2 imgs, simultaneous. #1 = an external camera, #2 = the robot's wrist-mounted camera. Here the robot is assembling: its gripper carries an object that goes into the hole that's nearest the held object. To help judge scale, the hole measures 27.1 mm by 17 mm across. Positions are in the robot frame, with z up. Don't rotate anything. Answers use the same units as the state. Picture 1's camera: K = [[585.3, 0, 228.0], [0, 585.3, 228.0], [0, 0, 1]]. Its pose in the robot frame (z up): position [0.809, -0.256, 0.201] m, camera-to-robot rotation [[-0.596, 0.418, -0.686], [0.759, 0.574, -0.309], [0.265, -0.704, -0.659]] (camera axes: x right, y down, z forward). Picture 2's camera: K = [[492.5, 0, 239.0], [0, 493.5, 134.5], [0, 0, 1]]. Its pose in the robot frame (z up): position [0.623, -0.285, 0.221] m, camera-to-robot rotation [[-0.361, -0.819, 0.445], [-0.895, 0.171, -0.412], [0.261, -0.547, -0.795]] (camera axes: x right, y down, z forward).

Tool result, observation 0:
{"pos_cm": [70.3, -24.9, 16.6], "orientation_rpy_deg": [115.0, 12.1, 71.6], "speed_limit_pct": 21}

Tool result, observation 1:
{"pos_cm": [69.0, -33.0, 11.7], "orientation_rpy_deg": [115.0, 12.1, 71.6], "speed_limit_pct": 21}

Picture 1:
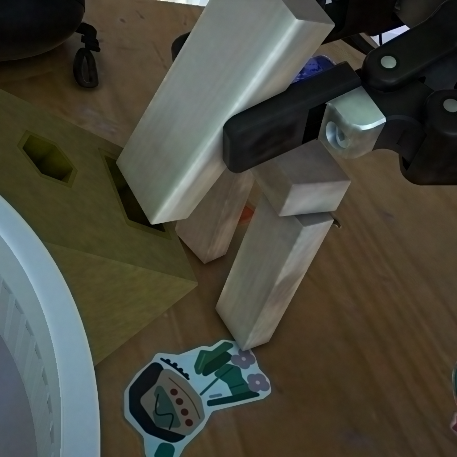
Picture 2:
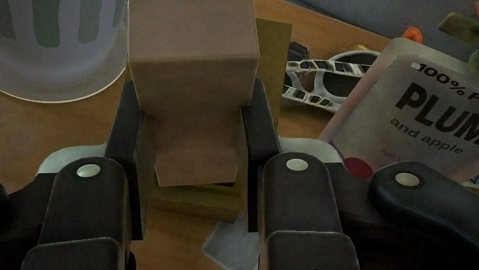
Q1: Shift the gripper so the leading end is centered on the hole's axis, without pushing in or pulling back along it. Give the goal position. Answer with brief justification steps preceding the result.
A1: Now at [69.0, -33.0, 11.7]
Move by [-0.1, -0.3, 0.1]
x: 69.0 - 0.1 = 68.9
y: -33.0 - 0.3 = -33.3
z: 11.7 + 0.1 = 11.8
So: [68.9, -33.3, 11.8]
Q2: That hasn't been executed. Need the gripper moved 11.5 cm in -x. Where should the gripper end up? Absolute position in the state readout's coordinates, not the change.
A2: [57.5, -33.0, 11.7]
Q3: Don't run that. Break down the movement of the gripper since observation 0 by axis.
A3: [-1.3, -8.1, -4.9]
